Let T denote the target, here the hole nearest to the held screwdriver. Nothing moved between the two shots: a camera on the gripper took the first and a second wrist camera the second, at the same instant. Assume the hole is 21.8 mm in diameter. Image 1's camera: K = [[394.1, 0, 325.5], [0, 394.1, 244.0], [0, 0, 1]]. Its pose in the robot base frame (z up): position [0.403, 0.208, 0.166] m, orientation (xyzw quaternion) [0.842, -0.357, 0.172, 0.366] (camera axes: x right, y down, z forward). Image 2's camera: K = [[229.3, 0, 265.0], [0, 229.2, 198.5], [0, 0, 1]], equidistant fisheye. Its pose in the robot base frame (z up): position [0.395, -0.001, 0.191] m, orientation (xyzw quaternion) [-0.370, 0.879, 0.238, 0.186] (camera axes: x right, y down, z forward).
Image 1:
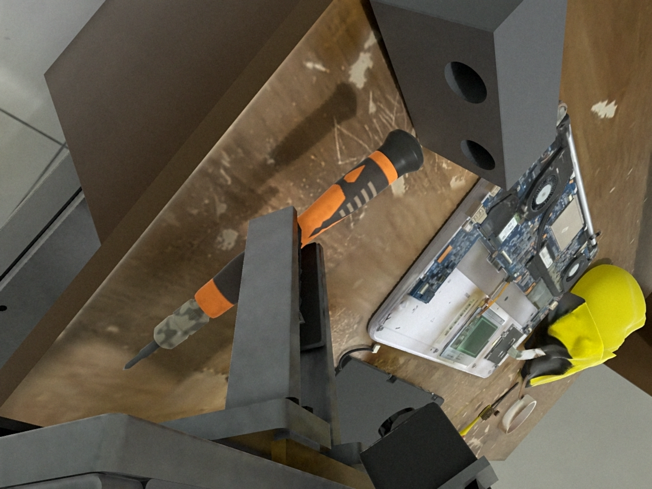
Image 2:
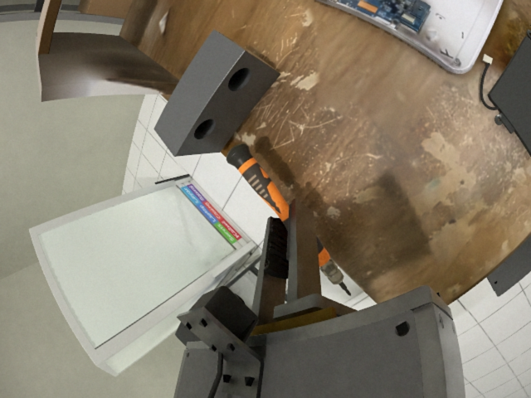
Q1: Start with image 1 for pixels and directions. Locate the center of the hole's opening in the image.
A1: (465, 83)

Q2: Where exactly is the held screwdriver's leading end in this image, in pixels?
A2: (415, 142)

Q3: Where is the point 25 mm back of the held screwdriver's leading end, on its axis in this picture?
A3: (370, 177)

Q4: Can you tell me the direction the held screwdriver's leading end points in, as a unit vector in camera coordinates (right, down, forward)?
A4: [0.79, -0.62, 0.06]

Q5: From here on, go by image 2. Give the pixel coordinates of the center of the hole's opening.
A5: (205, 129)

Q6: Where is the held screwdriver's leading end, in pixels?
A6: (233, 148)

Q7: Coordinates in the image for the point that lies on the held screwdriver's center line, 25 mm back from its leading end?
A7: (253, 172)

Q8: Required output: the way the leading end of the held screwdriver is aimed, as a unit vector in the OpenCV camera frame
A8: [-0.62, -0.78, 0.01]

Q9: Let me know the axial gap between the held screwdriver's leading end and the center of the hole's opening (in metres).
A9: 0.0302

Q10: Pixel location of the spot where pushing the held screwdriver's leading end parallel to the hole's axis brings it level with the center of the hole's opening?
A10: (210, 123)

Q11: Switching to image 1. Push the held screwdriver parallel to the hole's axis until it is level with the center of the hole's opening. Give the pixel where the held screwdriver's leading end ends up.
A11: (462, 92)

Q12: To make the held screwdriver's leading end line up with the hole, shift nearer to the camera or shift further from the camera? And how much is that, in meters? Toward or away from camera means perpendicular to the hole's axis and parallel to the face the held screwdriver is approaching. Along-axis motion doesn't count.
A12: 0.0062 m nearer

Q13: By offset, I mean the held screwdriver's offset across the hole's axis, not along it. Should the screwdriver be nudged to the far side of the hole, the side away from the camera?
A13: No

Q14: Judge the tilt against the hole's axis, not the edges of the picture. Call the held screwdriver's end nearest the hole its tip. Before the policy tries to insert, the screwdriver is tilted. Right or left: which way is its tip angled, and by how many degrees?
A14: Right, 9 degrees

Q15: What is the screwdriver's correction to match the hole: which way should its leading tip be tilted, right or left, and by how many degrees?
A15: Left, 9 degrees

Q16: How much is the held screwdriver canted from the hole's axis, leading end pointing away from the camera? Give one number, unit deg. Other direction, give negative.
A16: +2

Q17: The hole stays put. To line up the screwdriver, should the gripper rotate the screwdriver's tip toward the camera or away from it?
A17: Rotate the tip 2° toward the camera.

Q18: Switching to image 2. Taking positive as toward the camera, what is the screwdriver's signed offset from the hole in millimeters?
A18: +0.7 mm

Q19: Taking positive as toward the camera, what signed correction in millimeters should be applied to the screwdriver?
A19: -0.7 mm

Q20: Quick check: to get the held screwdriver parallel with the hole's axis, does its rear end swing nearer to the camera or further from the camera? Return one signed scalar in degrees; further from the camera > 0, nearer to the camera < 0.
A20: -8

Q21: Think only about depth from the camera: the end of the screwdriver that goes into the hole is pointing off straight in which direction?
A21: Toward the camera
